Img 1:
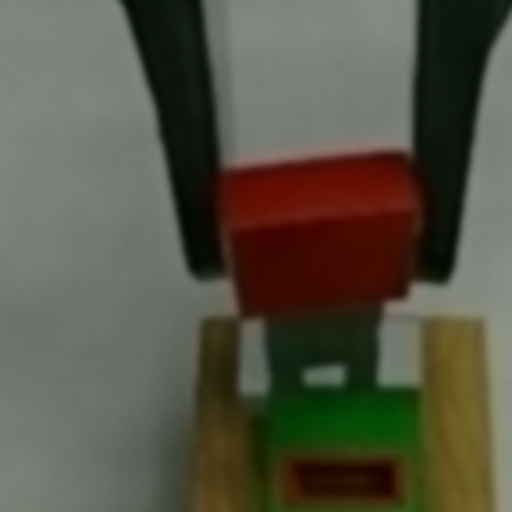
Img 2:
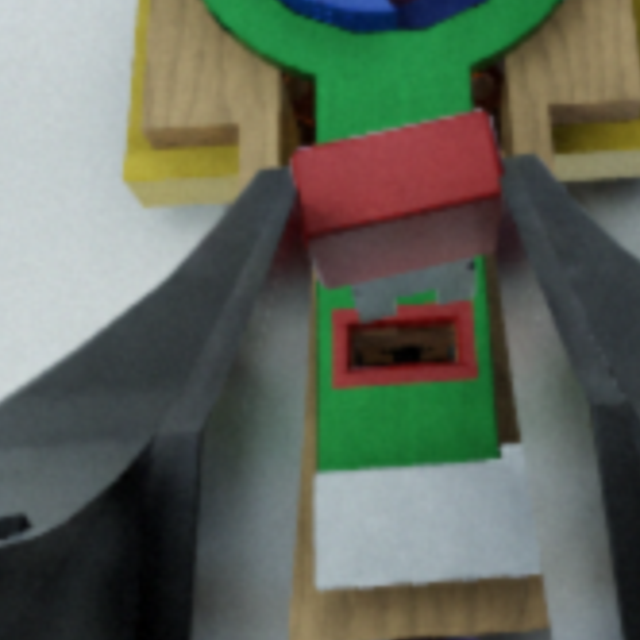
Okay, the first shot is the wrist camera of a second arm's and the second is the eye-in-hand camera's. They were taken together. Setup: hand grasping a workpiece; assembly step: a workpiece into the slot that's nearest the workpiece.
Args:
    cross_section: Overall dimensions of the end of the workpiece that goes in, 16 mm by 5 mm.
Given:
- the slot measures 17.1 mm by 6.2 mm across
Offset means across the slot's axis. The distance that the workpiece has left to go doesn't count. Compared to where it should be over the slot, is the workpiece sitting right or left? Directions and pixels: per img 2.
right
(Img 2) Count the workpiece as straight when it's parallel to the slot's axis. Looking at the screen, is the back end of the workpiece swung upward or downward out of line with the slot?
upward
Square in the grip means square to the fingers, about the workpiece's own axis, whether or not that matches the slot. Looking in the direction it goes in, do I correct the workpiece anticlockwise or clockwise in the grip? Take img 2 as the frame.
clockwise
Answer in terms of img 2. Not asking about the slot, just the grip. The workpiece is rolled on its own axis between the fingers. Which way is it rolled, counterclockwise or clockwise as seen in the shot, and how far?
Counterclockwise, 10°
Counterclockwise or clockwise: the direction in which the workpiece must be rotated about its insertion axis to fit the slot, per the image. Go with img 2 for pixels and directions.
clockwise
